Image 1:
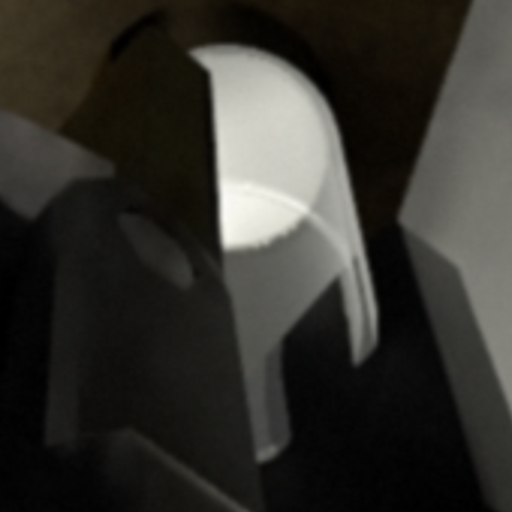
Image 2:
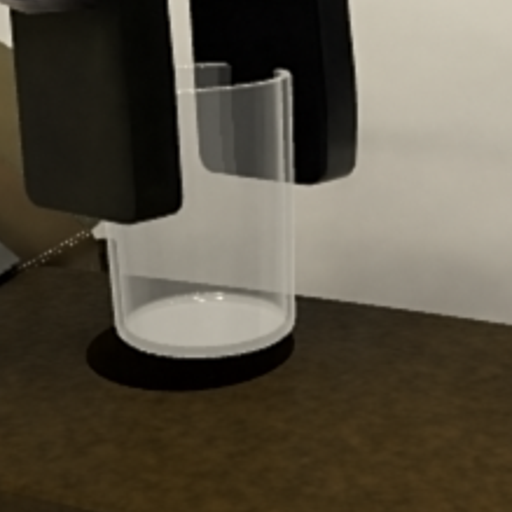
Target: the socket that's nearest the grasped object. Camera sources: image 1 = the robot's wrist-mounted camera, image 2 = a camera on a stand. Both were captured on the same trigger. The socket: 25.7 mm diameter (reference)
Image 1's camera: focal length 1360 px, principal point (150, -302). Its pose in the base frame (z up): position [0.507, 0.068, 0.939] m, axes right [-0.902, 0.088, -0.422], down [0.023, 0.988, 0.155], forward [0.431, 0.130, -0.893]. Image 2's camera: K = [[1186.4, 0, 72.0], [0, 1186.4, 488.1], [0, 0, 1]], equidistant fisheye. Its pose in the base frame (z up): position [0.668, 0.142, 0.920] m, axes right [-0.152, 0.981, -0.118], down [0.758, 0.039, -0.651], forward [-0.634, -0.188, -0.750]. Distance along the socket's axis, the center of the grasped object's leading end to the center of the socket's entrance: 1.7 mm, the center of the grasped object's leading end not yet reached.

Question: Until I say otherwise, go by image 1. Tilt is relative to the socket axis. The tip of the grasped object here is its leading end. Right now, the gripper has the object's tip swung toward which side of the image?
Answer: Left
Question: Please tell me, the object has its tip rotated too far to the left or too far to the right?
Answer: Too far to the left.
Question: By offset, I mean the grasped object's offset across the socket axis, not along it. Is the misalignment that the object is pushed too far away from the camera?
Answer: Yes
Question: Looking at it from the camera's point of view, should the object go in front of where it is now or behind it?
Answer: front
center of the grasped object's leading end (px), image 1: (227, 149)
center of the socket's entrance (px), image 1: (211, 124)
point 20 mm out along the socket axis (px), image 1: (195, 218)
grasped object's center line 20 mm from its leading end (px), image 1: (226, 251)
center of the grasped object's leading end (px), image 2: (205, 328)
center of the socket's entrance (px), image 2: (189, 345)
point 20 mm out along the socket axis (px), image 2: (177, 189)
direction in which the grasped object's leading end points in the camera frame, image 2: [0.09, 0.89, 0.45]
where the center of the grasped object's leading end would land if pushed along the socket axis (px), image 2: (206, 340)
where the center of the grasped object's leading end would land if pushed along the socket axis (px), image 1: (228, 142)
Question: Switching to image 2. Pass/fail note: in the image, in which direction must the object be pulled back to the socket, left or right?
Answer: Left
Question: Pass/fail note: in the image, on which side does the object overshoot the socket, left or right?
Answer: Right
